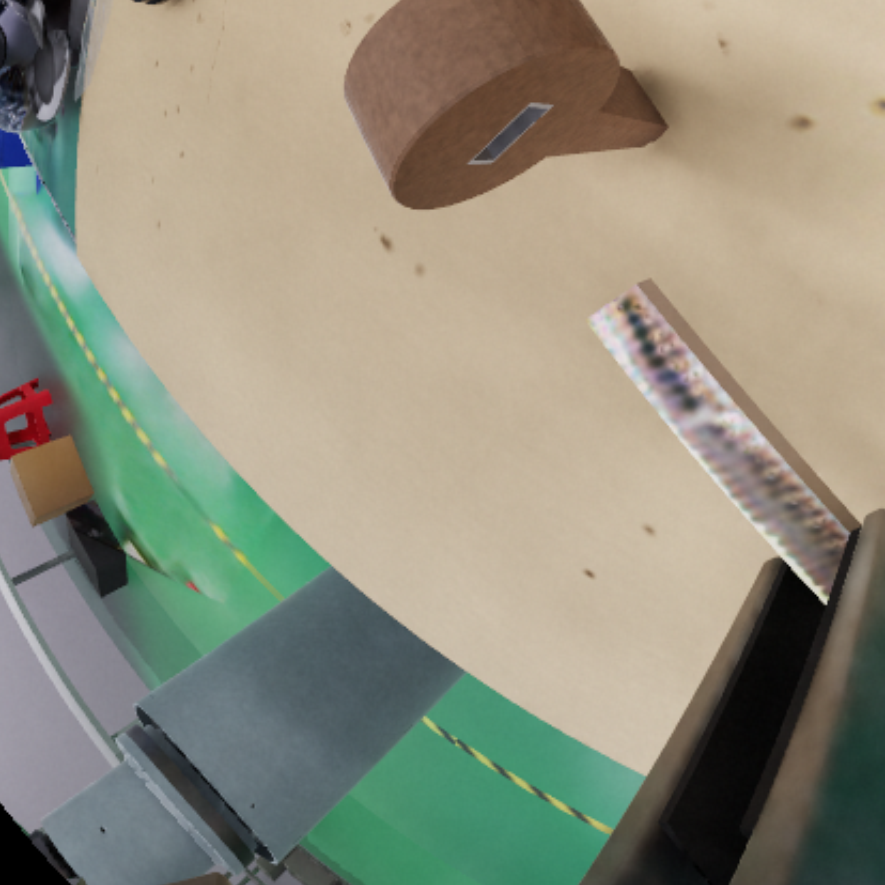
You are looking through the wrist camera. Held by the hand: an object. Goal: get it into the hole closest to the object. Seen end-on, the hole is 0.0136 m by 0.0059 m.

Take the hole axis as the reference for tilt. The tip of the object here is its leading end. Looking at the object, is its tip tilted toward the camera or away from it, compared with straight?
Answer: away
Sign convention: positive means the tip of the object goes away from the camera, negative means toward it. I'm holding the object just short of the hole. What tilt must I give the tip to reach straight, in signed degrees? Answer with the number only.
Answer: -4
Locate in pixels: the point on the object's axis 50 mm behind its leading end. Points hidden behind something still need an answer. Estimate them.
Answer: (811, 534)
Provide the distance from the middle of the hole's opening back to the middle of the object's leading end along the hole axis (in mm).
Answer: 30.4 mm
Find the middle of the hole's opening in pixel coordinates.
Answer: (510, 134)
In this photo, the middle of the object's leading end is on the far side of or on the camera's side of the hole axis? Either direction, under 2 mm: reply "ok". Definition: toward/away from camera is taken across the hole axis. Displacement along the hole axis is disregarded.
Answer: Far side
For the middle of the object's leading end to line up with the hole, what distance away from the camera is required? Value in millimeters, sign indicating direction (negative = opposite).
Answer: -4.4
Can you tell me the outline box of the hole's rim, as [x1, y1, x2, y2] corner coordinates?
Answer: [472, 106, 548, 160]
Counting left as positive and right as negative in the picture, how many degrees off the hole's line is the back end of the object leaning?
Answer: -4°
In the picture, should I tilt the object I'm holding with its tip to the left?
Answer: No
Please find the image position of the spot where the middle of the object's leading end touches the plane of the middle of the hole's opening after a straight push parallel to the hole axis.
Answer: (516, 141)
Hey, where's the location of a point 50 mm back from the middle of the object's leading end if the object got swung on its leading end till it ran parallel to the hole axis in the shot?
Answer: (789, 541)
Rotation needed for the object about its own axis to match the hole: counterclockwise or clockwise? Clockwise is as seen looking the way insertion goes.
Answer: Clockwise
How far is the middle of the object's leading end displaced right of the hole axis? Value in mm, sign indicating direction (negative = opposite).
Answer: 0.4
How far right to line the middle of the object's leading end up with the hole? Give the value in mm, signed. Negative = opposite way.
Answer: -0.4
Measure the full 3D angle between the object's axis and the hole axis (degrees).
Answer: 6 degrees
